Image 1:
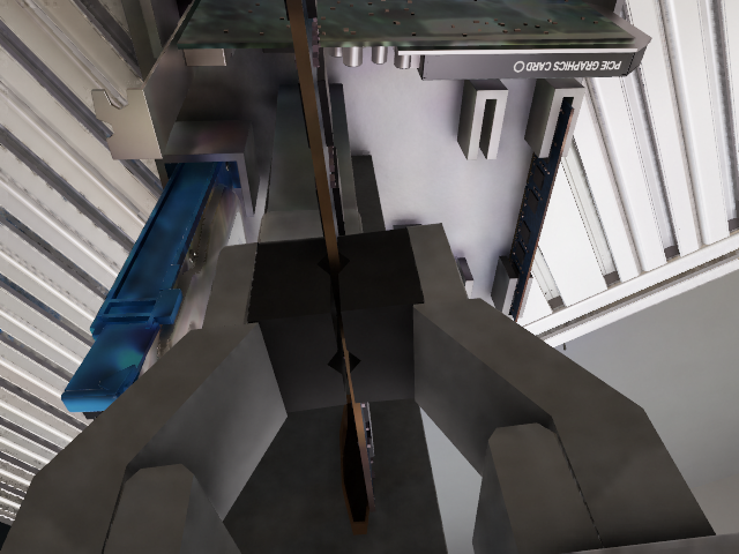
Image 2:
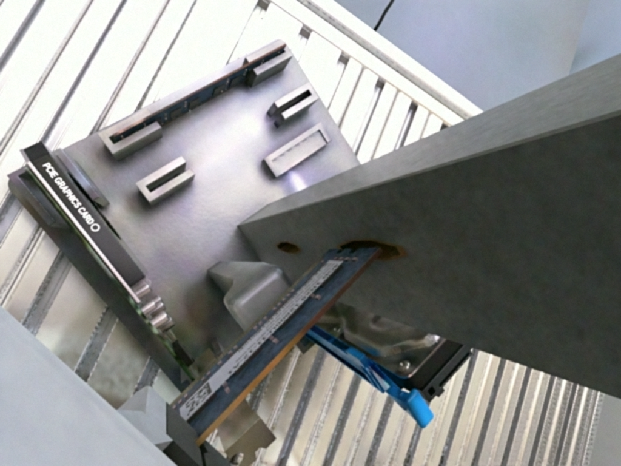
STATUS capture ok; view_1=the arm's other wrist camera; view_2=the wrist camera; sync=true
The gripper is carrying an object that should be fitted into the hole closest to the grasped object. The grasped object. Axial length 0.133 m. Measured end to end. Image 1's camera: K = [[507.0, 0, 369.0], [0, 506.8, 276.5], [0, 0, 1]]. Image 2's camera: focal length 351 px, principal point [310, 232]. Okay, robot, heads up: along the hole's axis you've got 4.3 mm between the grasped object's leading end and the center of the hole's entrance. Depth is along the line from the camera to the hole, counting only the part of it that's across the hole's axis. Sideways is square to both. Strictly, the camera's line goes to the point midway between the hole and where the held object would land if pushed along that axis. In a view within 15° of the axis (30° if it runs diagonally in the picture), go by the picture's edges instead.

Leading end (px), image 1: [367, 451]
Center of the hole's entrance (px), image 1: [355, 456]
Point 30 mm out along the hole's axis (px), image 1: [354, 382]
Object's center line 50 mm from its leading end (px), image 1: [347, 314]
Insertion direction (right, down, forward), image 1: [-0.01, 0.77, 0.64]
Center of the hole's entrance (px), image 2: [365, 249]
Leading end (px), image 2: [352, 249]
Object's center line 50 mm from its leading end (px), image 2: [222, 380]
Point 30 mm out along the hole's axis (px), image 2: [290, 312]
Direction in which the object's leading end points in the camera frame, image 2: [0.69, -0.64, 0.34]
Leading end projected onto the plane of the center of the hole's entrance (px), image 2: [363, 241]
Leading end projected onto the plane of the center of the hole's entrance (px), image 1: [367, 460]
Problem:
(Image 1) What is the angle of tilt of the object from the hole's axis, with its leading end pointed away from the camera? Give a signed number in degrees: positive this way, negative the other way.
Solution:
3
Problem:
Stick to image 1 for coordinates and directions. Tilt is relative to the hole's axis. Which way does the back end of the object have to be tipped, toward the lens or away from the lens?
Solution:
Away from the lens
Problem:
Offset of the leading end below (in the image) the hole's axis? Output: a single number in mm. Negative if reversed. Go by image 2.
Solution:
-2
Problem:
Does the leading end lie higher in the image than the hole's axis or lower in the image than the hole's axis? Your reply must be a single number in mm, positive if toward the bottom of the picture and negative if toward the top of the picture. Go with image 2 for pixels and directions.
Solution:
-2
